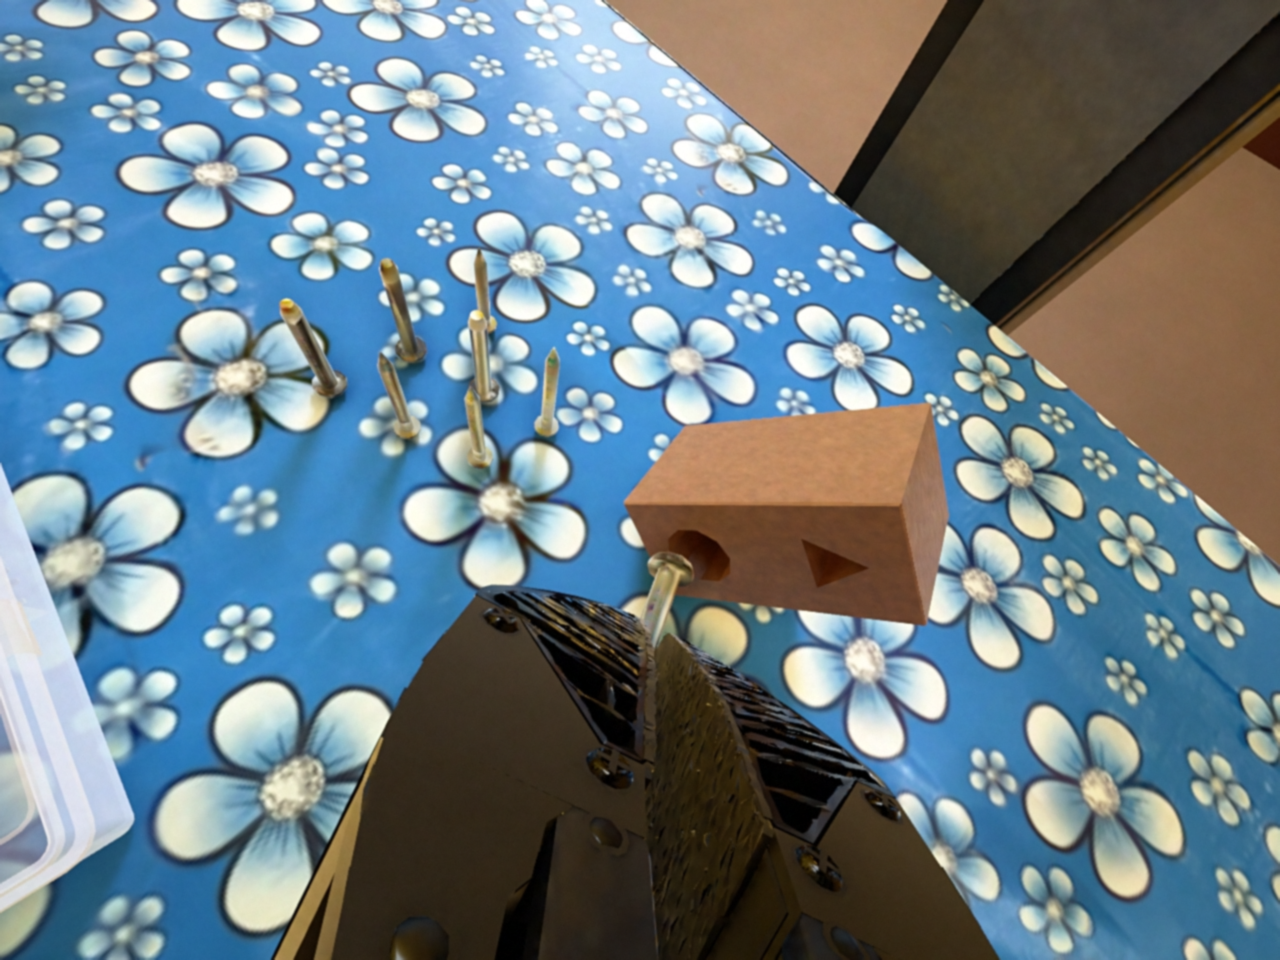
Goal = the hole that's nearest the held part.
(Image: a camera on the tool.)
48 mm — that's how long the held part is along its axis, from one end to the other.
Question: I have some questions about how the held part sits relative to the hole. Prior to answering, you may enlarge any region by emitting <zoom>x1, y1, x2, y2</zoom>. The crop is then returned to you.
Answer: <zoom>560, 490, 740, 670</zoom>
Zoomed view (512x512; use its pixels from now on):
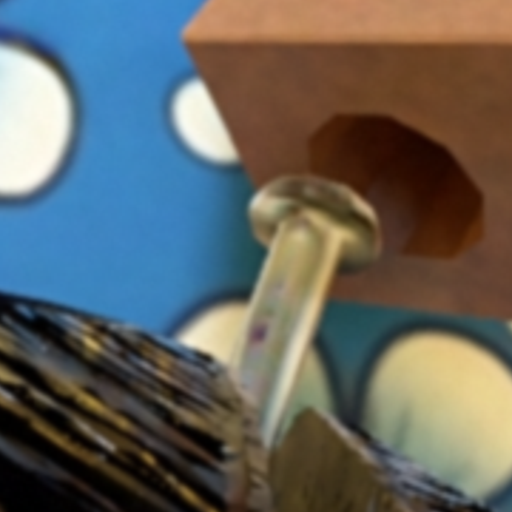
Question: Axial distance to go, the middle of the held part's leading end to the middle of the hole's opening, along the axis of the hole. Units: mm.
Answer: 0.9 mm
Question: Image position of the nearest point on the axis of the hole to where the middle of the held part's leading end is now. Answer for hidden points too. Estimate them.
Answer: [390, 195]
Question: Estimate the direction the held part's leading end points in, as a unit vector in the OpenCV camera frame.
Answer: [0.32, -0.70, 0.64]
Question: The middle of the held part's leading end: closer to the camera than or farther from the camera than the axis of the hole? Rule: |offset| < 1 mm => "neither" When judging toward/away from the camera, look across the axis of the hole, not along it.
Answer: farther
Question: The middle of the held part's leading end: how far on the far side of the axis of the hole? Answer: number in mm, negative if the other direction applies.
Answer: 6.0
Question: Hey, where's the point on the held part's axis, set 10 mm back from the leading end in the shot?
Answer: [289, 299]
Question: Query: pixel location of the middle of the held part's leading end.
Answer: [323, 203]
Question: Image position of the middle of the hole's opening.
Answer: [394, 187]
